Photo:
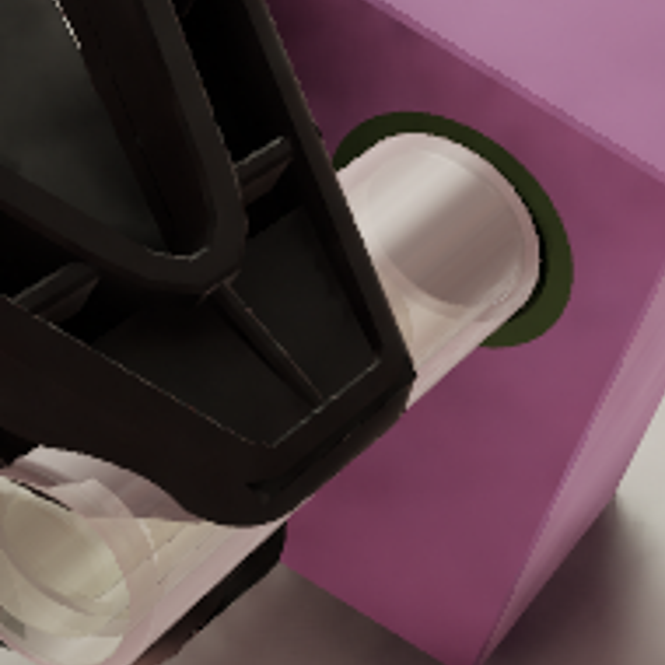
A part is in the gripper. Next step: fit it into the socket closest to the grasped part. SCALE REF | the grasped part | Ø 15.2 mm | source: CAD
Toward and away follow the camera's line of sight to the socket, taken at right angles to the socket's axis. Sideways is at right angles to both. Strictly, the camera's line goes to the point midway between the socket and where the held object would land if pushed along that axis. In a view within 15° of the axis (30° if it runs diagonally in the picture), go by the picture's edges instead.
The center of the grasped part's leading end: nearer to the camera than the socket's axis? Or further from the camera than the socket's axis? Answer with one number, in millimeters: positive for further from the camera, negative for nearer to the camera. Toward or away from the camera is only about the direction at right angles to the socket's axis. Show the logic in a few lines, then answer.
Leading end at (446, 228), socket at (448, 233)
Gap along the axis ≈ 3.5 mm
Pushed straight in, it lands at (474, 202)
Its miss has a component of 40.1 px nearer to the camera
Scale that way ≈ 9.66 px/mm
Offset = 40.1 / 9.66 = 4.2 mm
Final answer: -4.2
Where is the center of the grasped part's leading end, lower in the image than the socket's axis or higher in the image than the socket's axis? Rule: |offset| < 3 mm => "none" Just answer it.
none
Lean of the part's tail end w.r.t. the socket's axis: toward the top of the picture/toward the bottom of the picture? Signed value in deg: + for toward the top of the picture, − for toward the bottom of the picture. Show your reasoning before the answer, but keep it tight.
Leading end at (446, 228)
30 mm back along its center line: (123, 493)
If it were straight, that would be at (136, 511)
The difference has a component of 22.2 px toward the top of the picture
At about 17.86 px/mm, that's 22.2 / 17.86 = 1.2 mm
Its tail end leans asin(1.2 / 30) = 2° that way, so its leading end points toward the bottom of the picture
Final answer: 2
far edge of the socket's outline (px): (392, 284)
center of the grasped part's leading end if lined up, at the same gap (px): (419, 259)
